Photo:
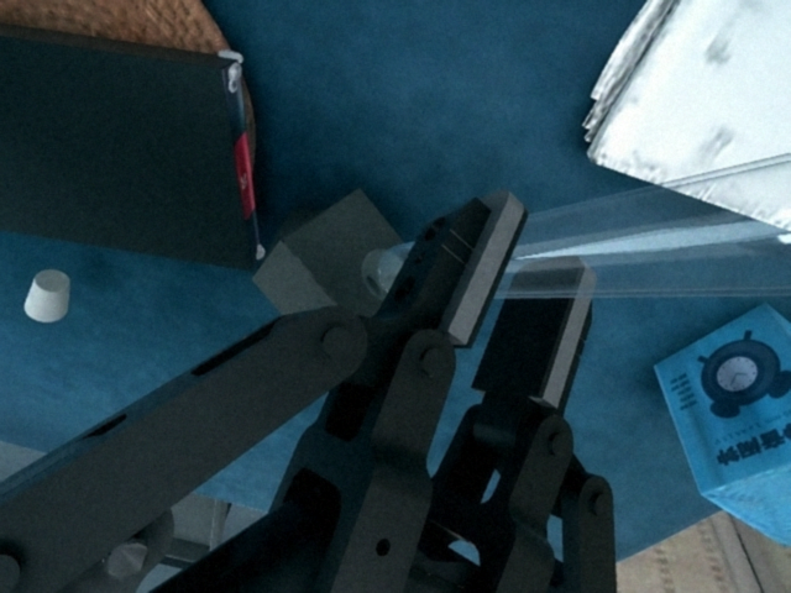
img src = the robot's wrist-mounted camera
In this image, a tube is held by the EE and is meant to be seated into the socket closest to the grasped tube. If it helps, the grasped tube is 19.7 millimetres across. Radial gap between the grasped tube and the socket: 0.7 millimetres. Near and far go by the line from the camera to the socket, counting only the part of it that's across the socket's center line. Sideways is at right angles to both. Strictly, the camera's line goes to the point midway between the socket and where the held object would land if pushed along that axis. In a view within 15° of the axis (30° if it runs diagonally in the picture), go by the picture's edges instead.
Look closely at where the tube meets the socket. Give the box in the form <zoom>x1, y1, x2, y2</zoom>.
<zoom>320, 220, 460, 360</zoom>
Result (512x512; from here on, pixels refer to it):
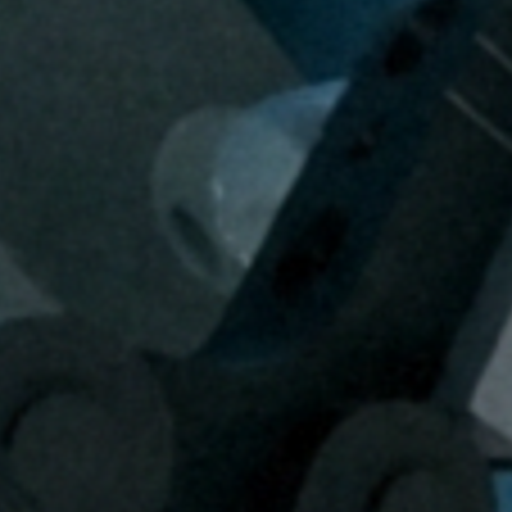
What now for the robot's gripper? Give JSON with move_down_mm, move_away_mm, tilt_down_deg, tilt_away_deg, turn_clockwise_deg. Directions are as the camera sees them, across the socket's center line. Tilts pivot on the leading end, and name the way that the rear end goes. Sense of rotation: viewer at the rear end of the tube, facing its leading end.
{"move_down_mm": -2.2, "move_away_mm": 8.0, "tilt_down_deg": -13, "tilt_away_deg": 14, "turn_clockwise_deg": 0}
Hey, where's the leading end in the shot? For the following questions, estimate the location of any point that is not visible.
(299, 192)
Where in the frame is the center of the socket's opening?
(246, 203)
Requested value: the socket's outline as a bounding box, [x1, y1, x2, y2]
[161, 116, 326, 293]
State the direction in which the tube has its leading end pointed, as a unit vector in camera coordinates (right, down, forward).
[-0.46, 0.01, 0.89]
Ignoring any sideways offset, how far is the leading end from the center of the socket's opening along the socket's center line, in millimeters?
18 mm
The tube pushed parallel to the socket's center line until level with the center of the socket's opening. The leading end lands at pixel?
(210, 254)
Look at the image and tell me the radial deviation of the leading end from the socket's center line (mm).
8 mm
